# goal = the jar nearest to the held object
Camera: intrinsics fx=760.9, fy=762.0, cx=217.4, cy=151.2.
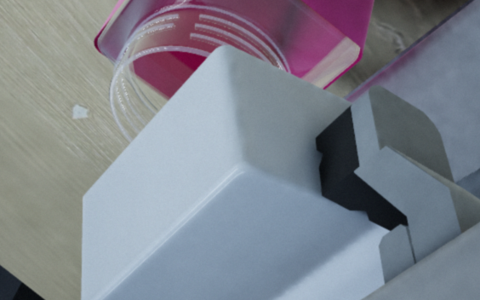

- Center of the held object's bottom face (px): [248, 167]
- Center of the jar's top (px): [191, 119]
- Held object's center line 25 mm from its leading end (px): [265, 263]
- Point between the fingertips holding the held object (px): [258, 215]
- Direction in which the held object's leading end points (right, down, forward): [-0.11, -0.76, 0.64]
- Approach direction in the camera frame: [0.26, -0.68, 0.68]
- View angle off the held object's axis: 52.1°
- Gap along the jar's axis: 15 mm
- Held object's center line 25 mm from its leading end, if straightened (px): [220, 254]
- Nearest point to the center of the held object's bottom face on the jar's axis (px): [172, 162]
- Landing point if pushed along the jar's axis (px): [263, 122]
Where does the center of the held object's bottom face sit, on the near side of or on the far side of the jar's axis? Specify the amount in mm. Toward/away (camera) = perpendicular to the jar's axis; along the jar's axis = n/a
Near side, 8 mm
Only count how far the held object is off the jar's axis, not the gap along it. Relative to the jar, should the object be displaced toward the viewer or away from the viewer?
Away from the viewer
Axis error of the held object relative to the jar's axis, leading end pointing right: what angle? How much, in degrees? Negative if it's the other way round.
-21.9
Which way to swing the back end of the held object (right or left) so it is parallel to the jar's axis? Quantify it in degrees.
Left, 21.9°
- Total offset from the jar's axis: 18 mm
